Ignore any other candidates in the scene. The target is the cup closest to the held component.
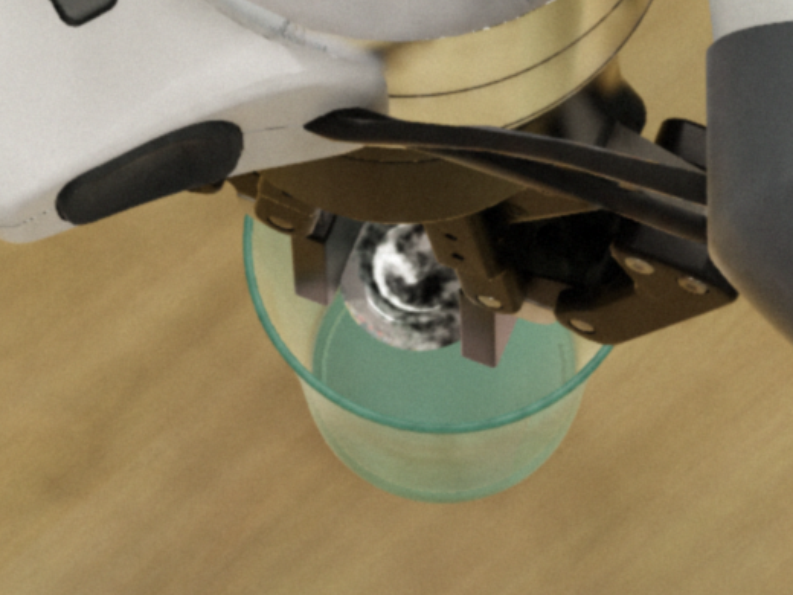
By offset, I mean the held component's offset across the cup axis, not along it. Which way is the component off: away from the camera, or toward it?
toward
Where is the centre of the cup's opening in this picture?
x=444, y=240
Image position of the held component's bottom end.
x=419, y=274
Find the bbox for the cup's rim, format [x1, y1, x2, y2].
[251, 61, 636, 423]
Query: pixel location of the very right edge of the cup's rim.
x=637, y=240
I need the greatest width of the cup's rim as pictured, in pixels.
385 px
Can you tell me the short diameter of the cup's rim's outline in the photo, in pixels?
360 px
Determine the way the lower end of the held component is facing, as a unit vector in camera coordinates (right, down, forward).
[0.01, 0.31, 0.95]
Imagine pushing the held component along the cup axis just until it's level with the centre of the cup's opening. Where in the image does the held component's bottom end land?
x=420, y=288
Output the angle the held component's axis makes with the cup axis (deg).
1°
